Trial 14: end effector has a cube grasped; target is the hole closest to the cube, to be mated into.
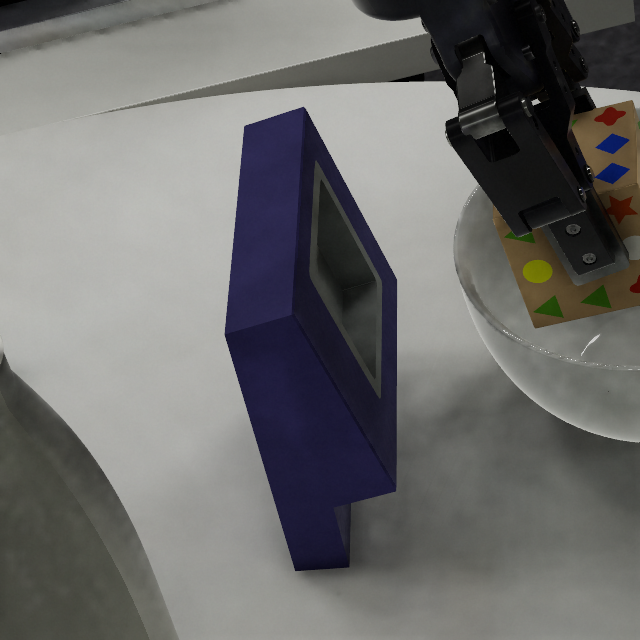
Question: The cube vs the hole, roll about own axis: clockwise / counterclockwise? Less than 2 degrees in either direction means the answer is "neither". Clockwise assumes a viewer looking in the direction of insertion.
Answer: Clockwise

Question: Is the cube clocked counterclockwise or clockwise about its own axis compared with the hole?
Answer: Clockwise

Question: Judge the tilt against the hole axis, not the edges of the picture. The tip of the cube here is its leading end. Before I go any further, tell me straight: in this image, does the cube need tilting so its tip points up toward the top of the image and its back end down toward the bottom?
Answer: No

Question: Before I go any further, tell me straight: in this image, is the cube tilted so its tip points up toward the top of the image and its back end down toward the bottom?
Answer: Yes

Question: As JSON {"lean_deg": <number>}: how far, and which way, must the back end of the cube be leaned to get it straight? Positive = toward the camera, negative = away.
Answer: {"lean_deg": 2}

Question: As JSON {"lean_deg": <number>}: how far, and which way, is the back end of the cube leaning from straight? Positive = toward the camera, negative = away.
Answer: {"lean_deg": -2}
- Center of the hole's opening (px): [347, 279]
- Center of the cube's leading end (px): [511, 231]
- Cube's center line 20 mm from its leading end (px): [563, 219]
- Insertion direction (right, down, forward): [-0.92, 0.27, 0.29]
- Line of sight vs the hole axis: 74 degrees
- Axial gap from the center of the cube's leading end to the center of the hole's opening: 66 mm
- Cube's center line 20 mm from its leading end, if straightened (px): [562, 216]
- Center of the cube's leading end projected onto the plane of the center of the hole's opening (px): [347, 280]
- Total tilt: 3 degrees
